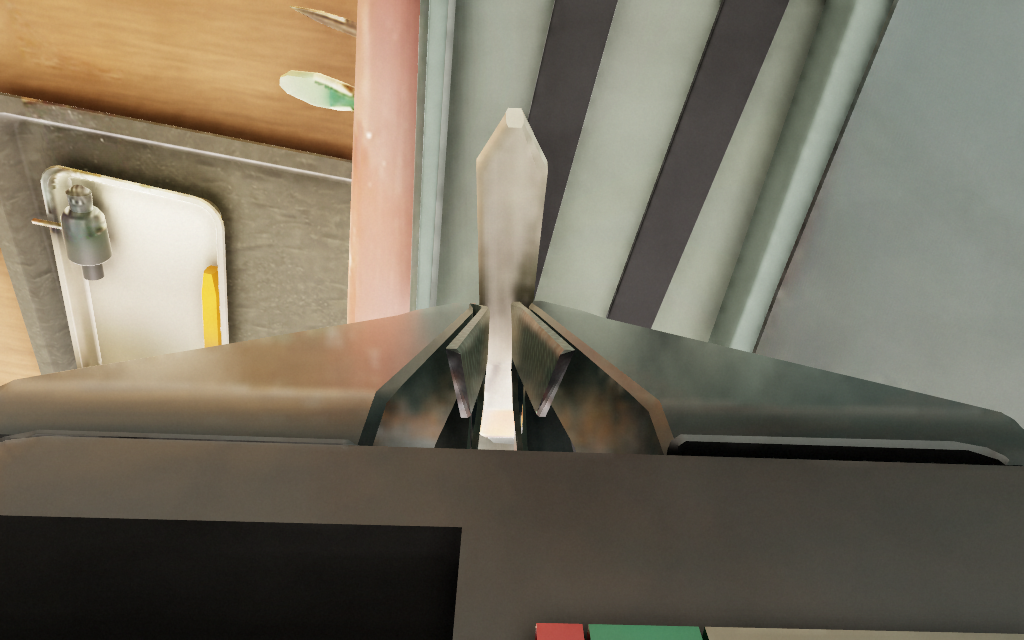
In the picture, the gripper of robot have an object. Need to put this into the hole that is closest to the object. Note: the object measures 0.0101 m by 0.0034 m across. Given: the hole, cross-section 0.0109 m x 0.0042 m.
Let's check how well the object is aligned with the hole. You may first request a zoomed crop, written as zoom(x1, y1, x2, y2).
zoom(420, 340, 560, 480)
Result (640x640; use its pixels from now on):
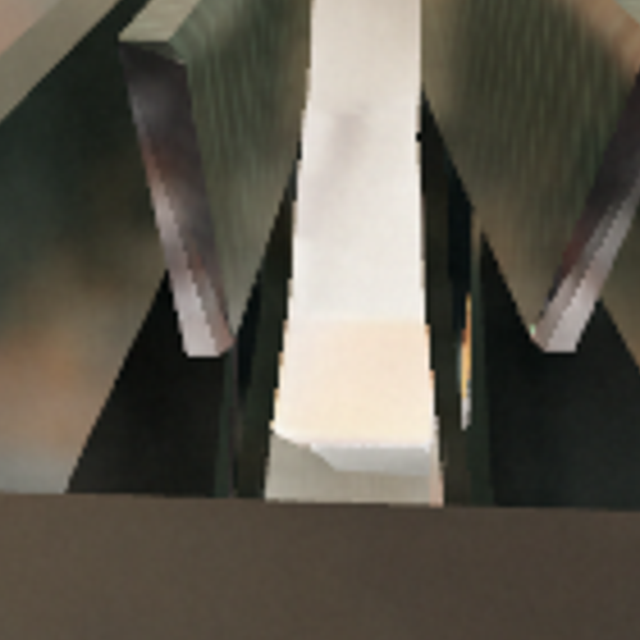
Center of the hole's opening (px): [418, 435]
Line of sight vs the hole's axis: 17 degrees
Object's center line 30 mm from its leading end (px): [375, 119]
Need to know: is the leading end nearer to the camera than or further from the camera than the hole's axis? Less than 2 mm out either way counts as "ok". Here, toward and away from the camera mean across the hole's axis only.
ok
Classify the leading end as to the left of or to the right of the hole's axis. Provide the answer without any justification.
Left
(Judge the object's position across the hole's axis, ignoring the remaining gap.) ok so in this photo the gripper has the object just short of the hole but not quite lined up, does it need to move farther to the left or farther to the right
farther to the right
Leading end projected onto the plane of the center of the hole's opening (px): [359, 441]
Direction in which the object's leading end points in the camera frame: [-0.04, 0.55, 0.83]
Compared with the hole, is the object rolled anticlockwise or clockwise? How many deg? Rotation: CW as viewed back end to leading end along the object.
Anticlockwise, 4 degrees
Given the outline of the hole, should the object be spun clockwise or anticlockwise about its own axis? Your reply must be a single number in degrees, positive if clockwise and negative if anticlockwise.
4
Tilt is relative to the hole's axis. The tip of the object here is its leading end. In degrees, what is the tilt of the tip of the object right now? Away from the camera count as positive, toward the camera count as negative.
-6°
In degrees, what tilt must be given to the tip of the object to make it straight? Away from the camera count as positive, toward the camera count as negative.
+6°
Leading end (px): [360, 412]
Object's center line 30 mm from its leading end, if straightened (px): [369, 191]
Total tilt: 6 degrees
